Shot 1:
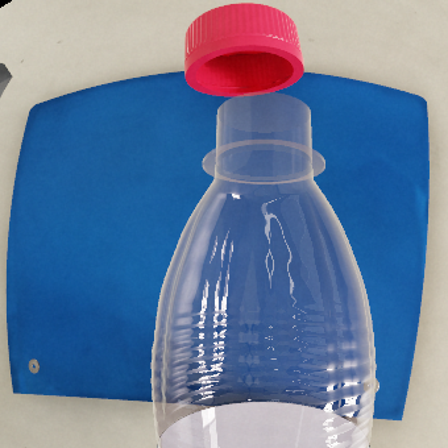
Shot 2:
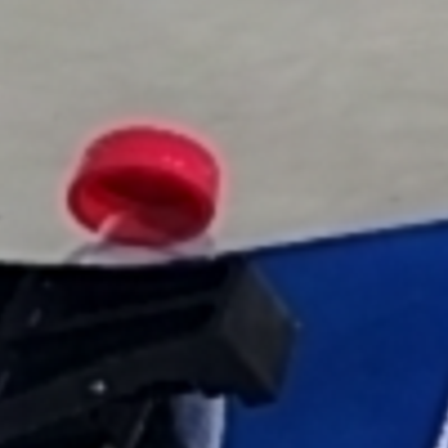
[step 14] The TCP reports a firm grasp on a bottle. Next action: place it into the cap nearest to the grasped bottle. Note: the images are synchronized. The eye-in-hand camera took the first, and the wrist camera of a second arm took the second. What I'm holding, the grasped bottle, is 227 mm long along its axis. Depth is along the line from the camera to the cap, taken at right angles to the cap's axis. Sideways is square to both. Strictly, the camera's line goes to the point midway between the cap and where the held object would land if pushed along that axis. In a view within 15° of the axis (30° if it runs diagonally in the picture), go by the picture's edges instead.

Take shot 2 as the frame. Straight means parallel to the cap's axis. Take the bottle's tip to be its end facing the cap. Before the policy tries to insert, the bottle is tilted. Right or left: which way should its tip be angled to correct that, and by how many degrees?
Left, 7.2 degrees

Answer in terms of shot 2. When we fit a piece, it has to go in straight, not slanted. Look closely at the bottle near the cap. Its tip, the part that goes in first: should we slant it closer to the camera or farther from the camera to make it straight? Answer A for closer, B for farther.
A

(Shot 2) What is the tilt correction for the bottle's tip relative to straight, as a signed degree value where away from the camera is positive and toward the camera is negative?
-2.7°

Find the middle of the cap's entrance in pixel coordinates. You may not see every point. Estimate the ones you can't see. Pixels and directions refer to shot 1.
(244, 73)

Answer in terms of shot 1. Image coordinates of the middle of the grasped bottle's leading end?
(264, 114)

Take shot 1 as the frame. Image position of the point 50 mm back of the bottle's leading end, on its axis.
(263, 281)

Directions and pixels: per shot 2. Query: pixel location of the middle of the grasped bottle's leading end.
(159, 244)

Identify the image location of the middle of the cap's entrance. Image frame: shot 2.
(142, 207)

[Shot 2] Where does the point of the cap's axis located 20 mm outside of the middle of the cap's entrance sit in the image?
(128, 258)

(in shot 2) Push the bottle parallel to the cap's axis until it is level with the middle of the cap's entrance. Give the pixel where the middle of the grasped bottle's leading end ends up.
(167, 211)

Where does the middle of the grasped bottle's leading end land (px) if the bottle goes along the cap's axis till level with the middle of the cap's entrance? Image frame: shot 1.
(260, 78)

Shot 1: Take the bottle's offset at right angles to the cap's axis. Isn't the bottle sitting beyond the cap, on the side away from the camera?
Yes

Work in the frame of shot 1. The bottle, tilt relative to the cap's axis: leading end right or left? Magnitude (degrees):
right, 4.2°
